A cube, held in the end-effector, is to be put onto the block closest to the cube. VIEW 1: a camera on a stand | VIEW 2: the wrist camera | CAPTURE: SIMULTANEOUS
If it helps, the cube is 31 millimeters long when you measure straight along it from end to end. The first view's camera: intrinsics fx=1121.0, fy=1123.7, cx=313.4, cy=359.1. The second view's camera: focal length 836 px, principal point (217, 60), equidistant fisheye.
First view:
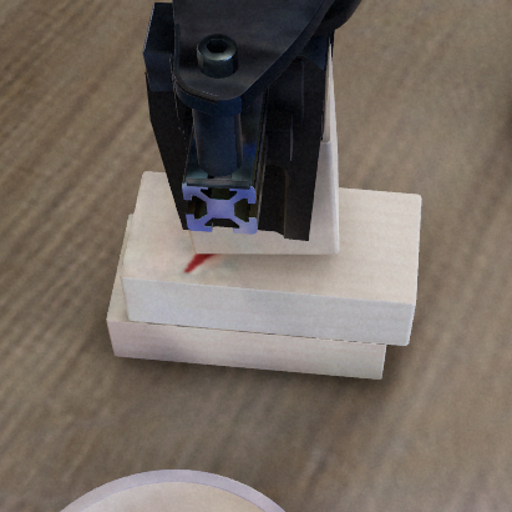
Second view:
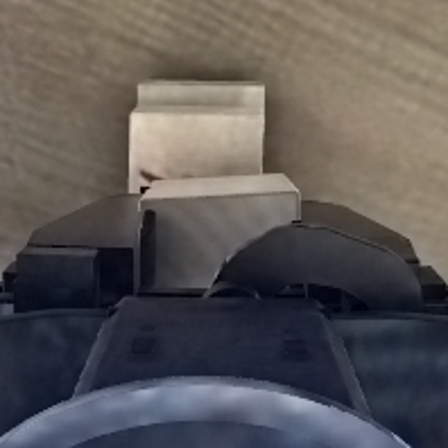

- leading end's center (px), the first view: (267, 201)
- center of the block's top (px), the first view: (274, 233)
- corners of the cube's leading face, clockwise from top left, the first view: (201, 150), (342, 149), (338, 255), (188, 256)
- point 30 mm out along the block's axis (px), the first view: (273, 129)
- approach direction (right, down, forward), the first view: [-0.03, 0.54, 0.84]
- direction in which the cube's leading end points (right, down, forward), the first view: [0.06, 0.55, 0.84]
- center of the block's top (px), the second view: (193, 247)
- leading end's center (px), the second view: (218, 244)
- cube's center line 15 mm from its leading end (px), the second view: (217, 257)
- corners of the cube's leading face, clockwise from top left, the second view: (149, 175), (285, 173), (286, 309), (153, 311)
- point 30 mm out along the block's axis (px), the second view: (186, 291)
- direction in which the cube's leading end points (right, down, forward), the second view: [0.01, 0.04, 1.00]
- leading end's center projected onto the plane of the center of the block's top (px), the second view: (218, 239)
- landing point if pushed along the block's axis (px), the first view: (267, 212)
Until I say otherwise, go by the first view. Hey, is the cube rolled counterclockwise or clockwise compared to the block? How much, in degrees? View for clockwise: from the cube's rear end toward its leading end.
counterclockwise, 3°
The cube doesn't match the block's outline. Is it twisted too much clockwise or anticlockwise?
anticlockwise
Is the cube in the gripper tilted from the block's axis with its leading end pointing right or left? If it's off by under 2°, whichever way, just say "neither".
right
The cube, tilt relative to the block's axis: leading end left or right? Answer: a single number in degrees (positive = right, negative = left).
5
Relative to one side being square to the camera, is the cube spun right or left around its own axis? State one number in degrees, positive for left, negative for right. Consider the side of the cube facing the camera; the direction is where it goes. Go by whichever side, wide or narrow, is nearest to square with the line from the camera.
10
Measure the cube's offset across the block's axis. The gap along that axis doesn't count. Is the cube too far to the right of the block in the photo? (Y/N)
N
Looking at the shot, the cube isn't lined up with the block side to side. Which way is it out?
Left
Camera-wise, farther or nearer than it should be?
Farther
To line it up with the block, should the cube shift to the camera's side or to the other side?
the camera's side
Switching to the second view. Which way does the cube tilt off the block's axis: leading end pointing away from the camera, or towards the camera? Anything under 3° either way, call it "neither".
away
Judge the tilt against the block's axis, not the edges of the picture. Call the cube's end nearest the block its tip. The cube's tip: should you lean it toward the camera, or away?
toward
